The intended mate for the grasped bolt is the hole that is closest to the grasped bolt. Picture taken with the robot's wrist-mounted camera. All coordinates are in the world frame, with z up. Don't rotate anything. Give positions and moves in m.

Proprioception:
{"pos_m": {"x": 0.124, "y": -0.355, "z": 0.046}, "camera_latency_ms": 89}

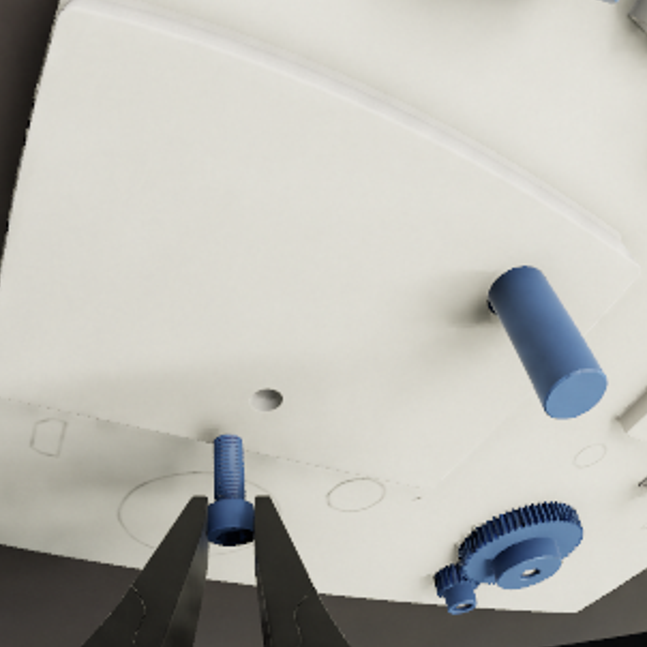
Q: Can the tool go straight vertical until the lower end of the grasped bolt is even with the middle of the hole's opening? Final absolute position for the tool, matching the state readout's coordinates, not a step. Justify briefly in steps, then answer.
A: Now at {"x": 0.124, "y": -0.355, "z": 0.046}
Move by {"x": 0.000, "y": 0.000, "z": -0.008}
x: 0.124 + 0.000 = 0.124
y: -0.355 + 0.000 = -0.355
z: 0.046 - 0.008 = 0.038
=> {"x": 0.124, "y": -0.355, "z": 0.038}
